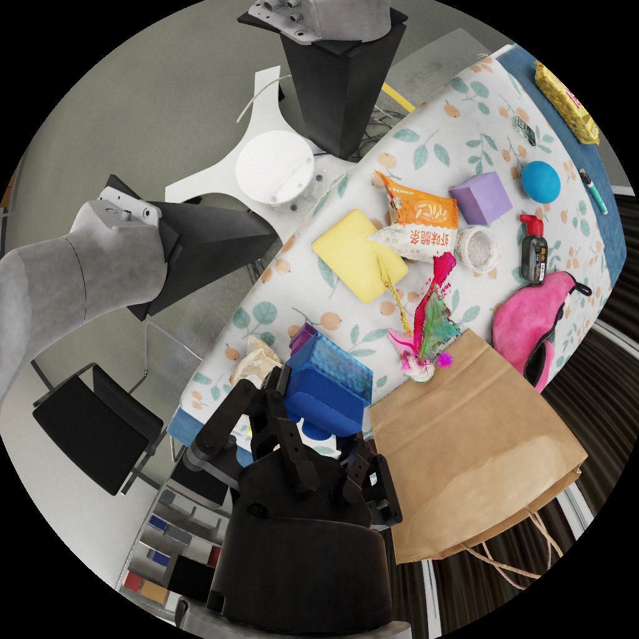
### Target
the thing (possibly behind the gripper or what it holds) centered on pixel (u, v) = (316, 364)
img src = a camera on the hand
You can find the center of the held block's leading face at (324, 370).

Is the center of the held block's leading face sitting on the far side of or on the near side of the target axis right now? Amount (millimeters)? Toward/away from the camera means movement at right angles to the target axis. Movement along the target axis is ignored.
near side, 16.1 mm

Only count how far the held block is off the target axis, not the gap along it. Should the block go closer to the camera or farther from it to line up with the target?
Farther

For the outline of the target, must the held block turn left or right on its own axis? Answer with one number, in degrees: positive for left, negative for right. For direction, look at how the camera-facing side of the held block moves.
-1

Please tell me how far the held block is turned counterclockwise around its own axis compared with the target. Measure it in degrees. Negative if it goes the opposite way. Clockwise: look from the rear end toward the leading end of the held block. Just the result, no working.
1

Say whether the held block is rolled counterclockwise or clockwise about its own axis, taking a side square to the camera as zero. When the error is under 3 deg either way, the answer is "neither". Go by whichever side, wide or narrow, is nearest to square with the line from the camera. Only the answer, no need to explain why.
clockwise

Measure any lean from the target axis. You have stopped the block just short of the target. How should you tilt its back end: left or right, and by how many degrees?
Right, 8°

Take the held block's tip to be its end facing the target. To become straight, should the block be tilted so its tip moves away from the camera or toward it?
It should be tilted so its tip moves away from the camera.

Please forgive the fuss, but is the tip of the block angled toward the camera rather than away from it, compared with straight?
Yes

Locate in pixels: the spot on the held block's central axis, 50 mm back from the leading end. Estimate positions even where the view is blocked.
(312, 416)

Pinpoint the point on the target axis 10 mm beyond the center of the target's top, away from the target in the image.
(316, 369)

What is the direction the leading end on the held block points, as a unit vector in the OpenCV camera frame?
[0.20, -0.55, 0.81]

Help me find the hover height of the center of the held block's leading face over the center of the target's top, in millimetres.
34.1 mm

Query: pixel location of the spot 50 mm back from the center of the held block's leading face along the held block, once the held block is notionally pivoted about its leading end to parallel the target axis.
(323, 408)

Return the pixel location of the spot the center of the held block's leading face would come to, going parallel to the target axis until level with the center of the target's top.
(325, 351)
